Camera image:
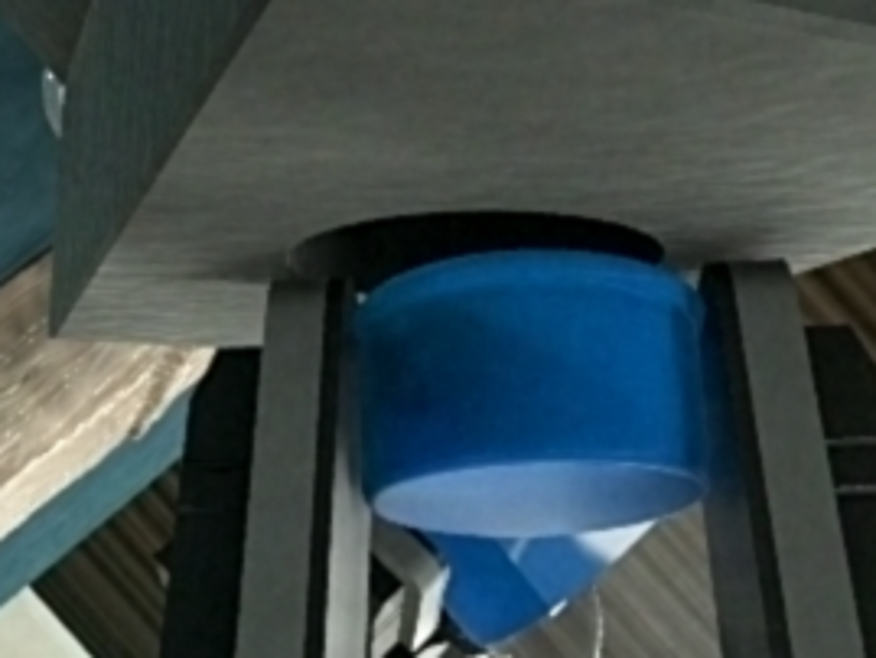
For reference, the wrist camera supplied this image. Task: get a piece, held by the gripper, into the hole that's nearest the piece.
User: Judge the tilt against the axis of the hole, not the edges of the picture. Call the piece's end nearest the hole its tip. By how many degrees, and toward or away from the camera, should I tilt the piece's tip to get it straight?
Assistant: 11 degrees, toward the camera.
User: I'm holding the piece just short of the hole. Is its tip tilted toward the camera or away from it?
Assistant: Away from the camera.
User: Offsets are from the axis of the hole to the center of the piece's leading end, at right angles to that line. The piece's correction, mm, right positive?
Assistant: -4.7 mm
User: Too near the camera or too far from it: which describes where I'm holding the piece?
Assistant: Too far from it.
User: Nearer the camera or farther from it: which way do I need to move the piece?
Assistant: Nearer the camera.
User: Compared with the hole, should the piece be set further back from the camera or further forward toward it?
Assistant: Further forward
